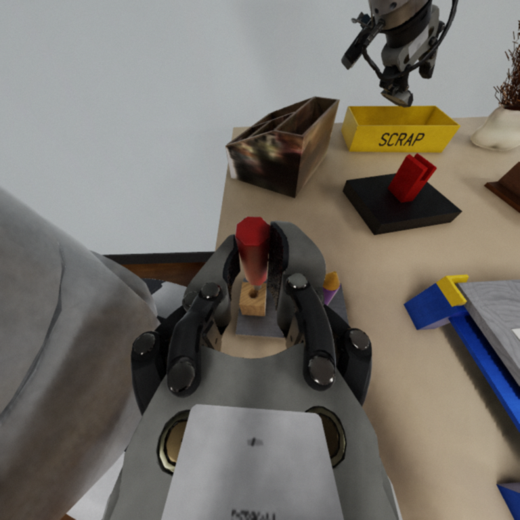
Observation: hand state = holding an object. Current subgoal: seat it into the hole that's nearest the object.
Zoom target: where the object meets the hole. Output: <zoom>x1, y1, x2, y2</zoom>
<zoom>220, 240, 320, 340</zoom>
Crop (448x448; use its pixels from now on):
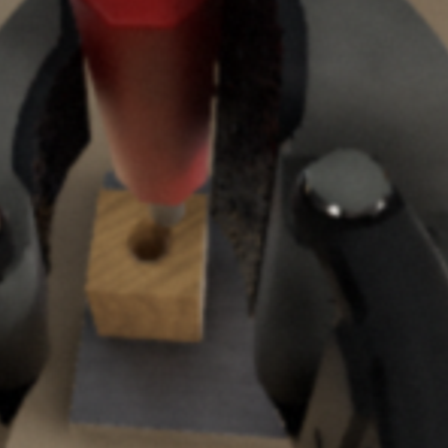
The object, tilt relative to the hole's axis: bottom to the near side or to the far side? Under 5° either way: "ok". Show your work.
If it were straight, the object would be seen about 27° from end-on
It's seen about 14° from end-on
Its tail end leans 27 - 14 = 13° to the near side, so its bottom points to the far side
So: Far side
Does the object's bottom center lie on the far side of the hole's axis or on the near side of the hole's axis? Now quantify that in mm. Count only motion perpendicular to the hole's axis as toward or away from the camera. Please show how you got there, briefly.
Bottom at (166, 210), hole at (147, 240)
Gap along the axis ≈ 22.2 mm
Pushed straight in, it lands at (169, 249)
Its miss has a component of 11.0 px to the near side
Scale that way ≈ 3.44 px/mm
Offset = 11.0 / 3.44 = 3.2 mm
So: Near side, 3.2 mm
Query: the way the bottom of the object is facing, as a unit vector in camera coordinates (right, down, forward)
[0.01, 0.37, 0.93]
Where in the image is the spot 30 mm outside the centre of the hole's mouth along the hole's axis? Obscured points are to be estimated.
(140, 186)
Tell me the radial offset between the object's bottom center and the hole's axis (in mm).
6.4 mm
